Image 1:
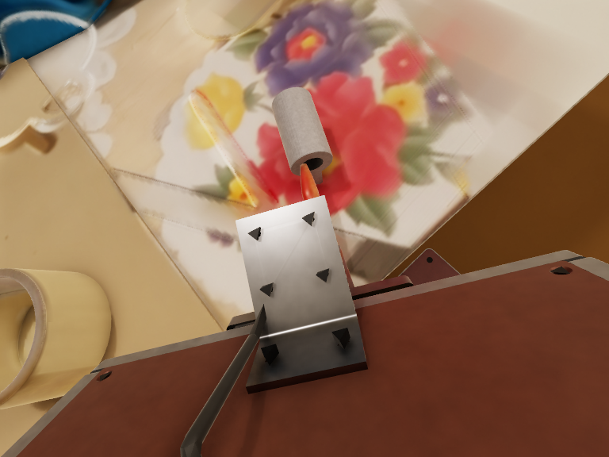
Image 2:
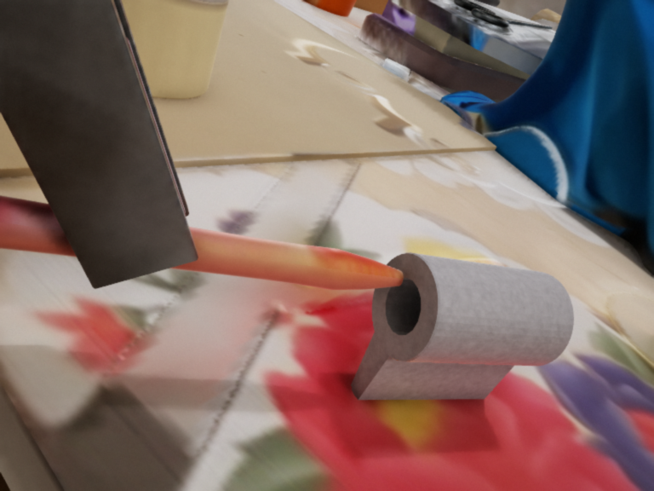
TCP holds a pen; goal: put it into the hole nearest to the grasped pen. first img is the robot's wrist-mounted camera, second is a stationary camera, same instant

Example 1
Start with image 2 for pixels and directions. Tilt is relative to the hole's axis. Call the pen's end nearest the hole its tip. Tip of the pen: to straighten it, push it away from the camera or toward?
Away

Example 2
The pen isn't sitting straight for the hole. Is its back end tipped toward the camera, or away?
Away

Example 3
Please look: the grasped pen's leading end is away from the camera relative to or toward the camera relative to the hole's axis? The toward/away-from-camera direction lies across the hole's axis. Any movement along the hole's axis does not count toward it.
away

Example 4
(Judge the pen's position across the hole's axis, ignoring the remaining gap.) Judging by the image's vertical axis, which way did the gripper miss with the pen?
Up

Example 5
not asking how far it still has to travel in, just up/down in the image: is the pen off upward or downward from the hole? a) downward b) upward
b

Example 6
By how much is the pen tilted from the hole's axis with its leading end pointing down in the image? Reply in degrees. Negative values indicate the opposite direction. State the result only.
1.1

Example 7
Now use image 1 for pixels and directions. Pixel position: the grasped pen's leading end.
[303, 165]

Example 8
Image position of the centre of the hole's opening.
[312, 164]

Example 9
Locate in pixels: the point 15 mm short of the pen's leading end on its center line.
[308, 185]

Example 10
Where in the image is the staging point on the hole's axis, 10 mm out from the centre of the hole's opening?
[316, 177]

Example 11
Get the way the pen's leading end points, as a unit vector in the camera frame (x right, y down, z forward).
[-0.22, -0.94, 0.27]

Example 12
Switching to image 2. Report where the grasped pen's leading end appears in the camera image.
[398, 278]

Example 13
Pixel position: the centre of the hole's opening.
[402, 306]

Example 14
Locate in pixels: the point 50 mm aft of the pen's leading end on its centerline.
[222, 253]

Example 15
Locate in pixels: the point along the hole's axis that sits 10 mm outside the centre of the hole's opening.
[372, 303]

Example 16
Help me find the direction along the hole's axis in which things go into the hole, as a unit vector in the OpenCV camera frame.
[0.86, 0.12, 0.50]

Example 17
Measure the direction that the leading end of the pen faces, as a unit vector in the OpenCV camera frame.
[0.89, 0.14, 0.44]

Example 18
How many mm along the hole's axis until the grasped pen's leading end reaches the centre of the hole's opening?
1.3 mm

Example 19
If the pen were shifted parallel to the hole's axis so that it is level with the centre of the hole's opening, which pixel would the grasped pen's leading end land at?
[402, 278]

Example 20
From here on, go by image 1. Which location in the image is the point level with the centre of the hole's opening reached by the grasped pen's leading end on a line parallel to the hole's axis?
[302, 163]
